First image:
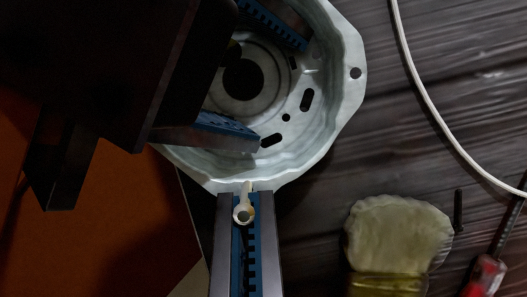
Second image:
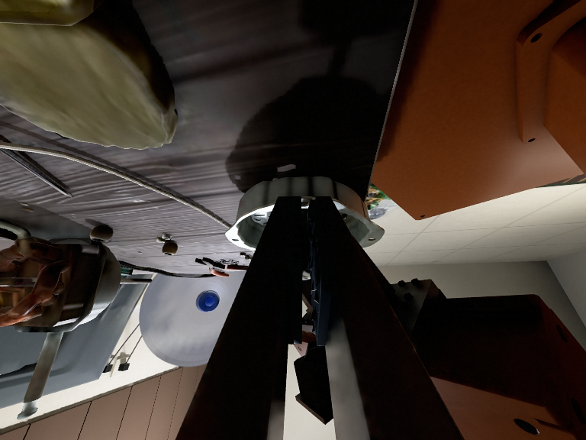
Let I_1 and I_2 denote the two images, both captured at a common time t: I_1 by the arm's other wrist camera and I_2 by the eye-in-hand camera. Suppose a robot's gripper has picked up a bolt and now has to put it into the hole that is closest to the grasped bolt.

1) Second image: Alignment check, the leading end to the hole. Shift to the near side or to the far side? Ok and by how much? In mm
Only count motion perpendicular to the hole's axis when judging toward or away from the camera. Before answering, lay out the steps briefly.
The second image: leading end at (303, 211), hole at (303, 204)
The first image: leading end at (247, 184), hole at (247, 190)
Let g be the gap along the axis, d the offset away from the second image's camera, and s the offset to the right in the second image
s ≈ -0.2 mm
In the second image it looks 3.3 mm out along the axis: 0.86 g + 0.51 d = 3.3
In the first image it looks -2.2 mm out along the axis: 0.34 g - 0.92 d + 0.21 s = -2.2
Solving: g = 2.0 mm, d = 3.1 mm
=> 3.1 mm to the near side
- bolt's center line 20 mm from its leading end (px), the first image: (245, 203)
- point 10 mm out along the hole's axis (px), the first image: (246, 198)
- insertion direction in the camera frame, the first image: [0.00, -0.21, 0.98]
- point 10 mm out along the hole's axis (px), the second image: (304, 224)
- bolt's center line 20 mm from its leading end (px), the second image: (303, 253)
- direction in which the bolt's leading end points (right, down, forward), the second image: [0.02, -0.89, 0.45]
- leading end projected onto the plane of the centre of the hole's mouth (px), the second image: (303, 207)
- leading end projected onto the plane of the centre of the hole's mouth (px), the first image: (247, 183)
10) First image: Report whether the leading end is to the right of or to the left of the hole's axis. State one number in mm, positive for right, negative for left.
-0.5
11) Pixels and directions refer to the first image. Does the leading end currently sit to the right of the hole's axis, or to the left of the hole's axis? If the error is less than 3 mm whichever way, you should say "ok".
ok
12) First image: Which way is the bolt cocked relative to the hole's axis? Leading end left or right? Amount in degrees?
1° left
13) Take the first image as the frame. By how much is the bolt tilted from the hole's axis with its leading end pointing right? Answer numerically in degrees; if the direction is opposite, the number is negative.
-1
